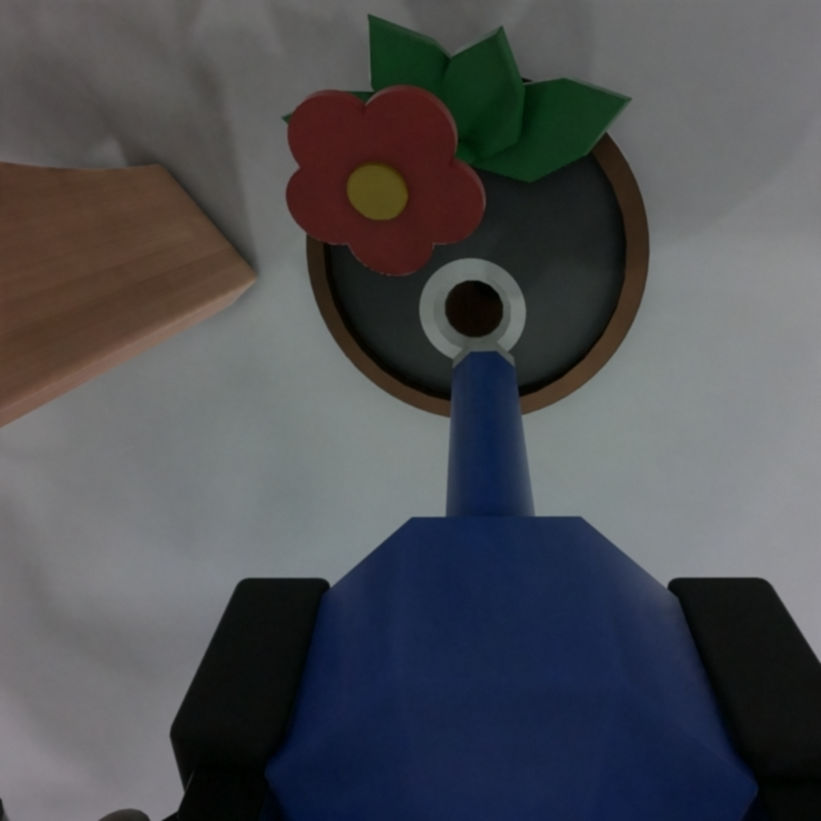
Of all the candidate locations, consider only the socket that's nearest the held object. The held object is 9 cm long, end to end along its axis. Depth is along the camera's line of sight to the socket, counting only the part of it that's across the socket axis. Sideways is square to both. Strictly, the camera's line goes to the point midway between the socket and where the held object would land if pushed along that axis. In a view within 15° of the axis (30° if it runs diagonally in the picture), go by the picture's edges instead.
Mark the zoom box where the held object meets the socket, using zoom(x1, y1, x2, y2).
zoom(330, 200, 620, 490)
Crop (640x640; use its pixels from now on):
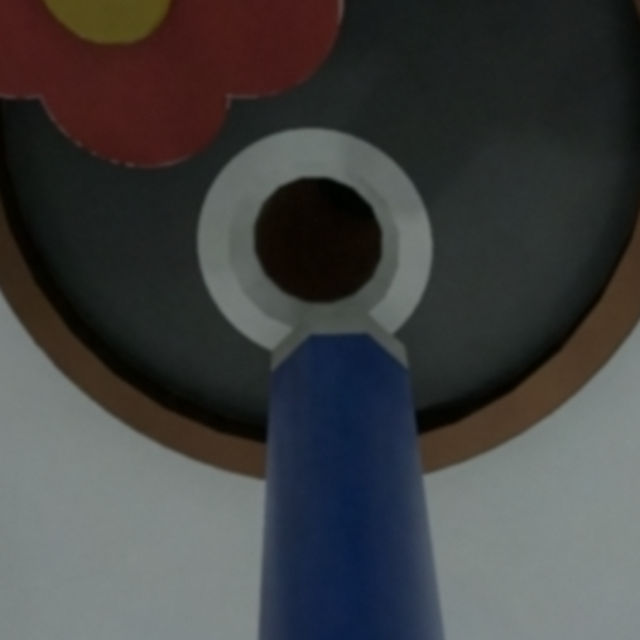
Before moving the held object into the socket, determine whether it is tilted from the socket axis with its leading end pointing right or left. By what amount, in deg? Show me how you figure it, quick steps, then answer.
Leading end at [337, 357]
30 mm back along its center line: [346, 558]
If it were straight, that would be at [258, 517]
The difference has a component of 96.5 px right
At about 16.46 px/mm, that's 96.5 / 16.46 = 5.9 mm
Its back end leans asin(5.9 / 30) = 11° that way, so its leading end points left
Answer: 11° left
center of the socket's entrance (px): [312, 247]
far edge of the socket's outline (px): [275, 314]
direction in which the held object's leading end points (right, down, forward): [0.07, -0.47, 0.88]
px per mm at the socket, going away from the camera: 10.4
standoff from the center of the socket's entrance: 25.3 mm
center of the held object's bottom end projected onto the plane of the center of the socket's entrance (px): [381, 268]
